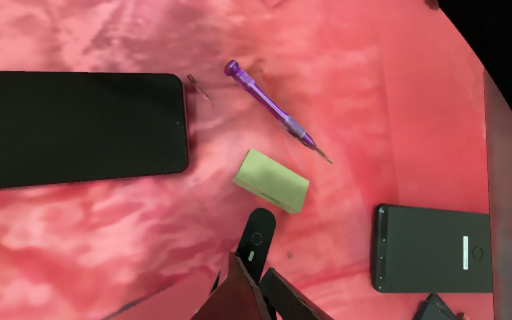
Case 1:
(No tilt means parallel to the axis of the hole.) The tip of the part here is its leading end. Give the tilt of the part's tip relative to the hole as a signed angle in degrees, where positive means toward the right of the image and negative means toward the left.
-2.4°

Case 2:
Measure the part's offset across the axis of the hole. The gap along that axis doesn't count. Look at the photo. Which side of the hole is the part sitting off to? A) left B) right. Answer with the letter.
A

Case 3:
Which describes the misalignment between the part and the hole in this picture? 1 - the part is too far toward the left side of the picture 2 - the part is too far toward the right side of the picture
1

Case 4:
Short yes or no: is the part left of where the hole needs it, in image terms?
Yes

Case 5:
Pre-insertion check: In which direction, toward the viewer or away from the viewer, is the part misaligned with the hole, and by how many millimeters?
Toward the viewer, 9 mm
